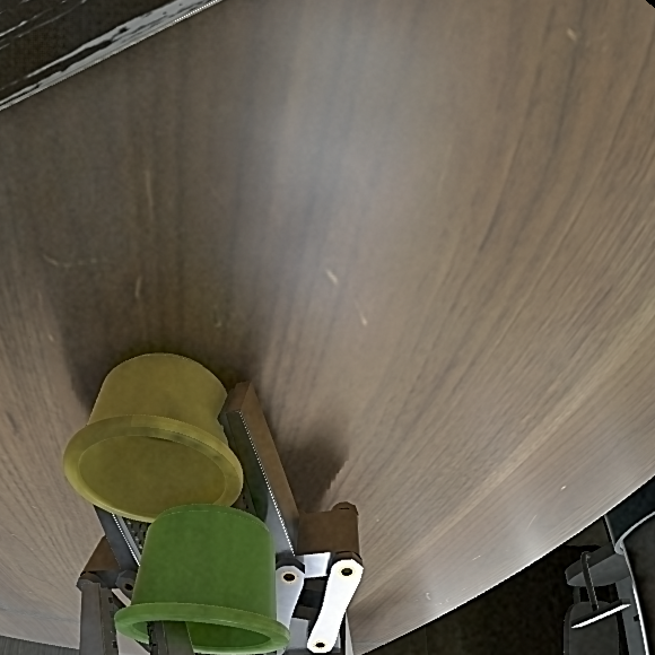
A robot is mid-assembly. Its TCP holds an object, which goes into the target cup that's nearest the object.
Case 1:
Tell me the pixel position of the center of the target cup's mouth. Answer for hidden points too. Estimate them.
[150, 483]
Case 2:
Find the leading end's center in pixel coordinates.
[211, 531]
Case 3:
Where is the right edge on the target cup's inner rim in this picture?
[226, 491]
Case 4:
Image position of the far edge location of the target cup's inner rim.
[151, 517]
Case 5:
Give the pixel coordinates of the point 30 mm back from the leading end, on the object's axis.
[202, 625]
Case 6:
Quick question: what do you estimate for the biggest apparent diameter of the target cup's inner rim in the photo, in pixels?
150 px
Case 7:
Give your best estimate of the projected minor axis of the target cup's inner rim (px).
77 px
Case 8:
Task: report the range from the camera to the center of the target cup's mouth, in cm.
13.4 cm
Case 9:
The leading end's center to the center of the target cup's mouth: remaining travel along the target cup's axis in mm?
8 mm
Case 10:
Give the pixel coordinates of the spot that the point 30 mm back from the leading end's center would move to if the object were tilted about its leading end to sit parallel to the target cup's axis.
[204, 625]
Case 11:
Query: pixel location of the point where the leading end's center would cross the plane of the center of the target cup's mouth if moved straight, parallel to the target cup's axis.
[213, 507]
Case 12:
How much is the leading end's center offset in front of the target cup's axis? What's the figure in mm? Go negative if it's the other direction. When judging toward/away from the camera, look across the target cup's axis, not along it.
-11
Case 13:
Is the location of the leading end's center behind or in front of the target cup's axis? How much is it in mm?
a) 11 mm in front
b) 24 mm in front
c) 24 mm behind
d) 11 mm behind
d
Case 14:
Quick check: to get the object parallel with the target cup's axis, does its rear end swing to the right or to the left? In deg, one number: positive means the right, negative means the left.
1
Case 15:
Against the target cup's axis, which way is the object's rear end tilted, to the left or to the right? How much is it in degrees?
left, 1°
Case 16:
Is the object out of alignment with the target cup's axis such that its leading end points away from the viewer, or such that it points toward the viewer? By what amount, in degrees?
0°
